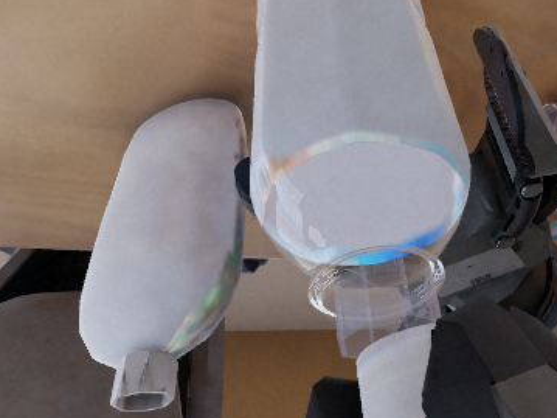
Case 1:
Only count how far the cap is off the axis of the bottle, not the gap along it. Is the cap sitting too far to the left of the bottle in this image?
No
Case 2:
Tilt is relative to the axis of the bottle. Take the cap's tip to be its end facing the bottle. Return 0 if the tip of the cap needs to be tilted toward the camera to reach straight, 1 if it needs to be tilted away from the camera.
1
